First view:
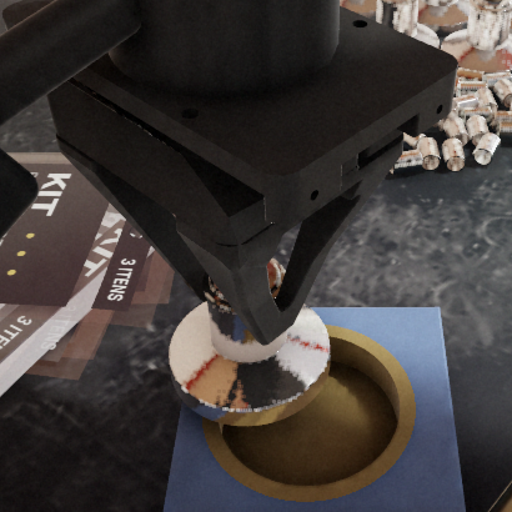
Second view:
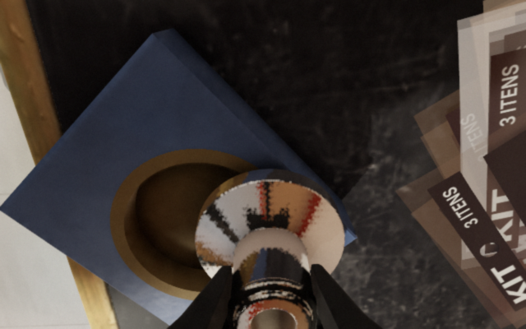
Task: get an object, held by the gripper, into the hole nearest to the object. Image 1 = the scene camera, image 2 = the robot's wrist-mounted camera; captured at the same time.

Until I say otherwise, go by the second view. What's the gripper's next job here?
Shift the object 26 mm left and 5 mm farther from the camera. Then push it straight in.
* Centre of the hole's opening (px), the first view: [309, 404]
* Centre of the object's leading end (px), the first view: [251, 360]
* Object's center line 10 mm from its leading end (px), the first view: [249, 341]
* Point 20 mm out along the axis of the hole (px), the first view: [307, 367]
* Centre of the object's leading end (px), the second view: [269, 232]
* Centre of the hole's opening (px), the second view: [202, 233]
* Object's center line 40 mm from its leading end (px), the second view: [272, 317]
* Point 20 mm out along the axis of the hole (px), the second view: [194, 266]
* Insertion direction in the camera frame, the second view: [-0.01, -0.41, 0.91]
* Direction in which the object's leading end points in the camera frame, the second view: [-0.01, -0.44, 0.90]
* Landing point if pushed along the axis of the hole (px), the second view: [269, 228]
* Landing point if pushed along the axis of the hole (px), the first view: [251, 365]
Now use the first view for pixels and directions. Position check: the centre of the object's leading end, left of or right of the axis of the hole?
Left
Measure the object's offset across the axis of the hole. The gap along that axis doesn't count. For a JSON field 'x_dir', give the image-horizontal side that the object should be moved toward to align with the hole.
right
